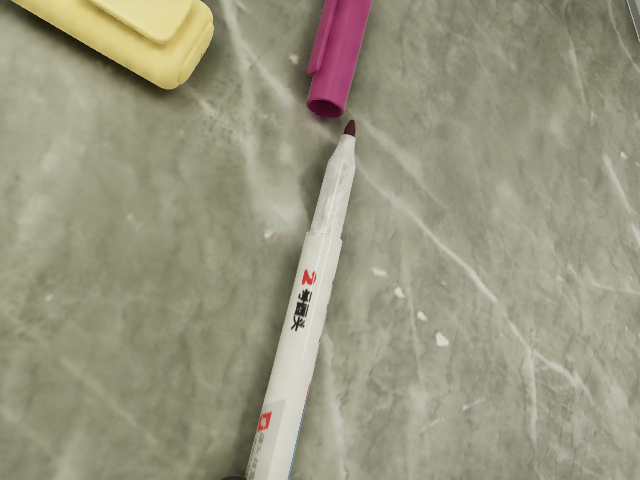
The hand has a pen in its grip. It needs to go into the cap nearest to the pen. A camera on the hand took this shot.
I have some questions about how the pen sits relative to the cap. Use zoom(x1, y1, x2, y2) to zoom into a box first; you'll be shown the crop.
zoom(280, 60, 450, 230)
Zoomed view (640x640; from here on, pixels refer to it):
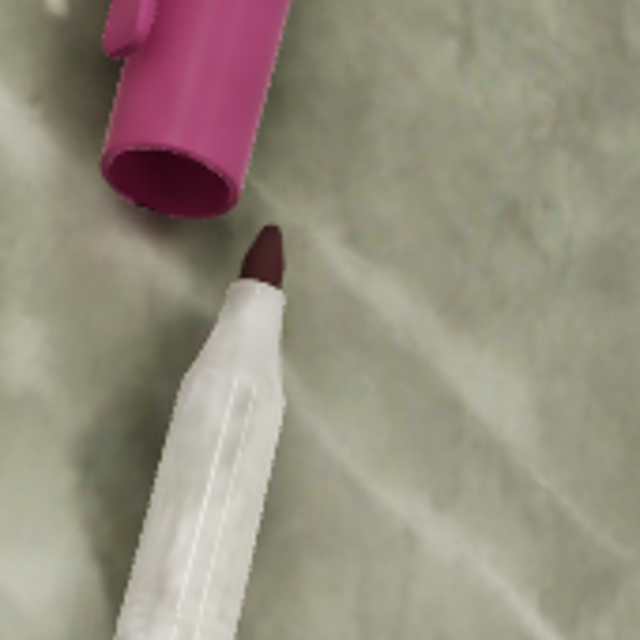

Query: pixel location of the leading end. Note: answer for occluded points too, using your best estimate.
(273, 225)

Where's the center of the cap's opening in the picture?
(169, 183)

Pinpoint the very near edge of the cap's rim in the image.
(174, 152)

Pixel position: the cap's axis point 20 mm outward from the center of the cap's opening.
(106, 432)

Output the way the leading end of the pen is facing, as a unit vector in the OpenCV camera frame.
[0.23, -0.96, 0.18]

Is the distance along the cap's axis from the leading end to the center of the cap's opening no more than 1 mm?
yes

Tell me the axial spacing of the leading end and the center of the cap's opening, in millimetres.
0.4 mm

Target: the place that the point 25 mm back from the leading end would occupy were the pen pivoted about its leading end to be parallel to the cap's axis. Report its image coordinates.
(199, 535)

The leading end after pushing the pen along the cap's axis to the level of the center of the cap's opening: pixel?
(274, 221)

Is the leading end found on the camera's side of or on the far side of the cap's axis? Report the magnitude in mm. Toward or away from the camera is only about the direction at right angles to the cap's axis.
far side, 1.7 mm

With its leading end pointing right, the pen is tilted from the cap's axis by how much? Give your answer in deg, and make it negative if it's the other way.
0

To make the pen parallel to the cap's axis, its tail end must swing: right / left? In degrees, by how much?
0°
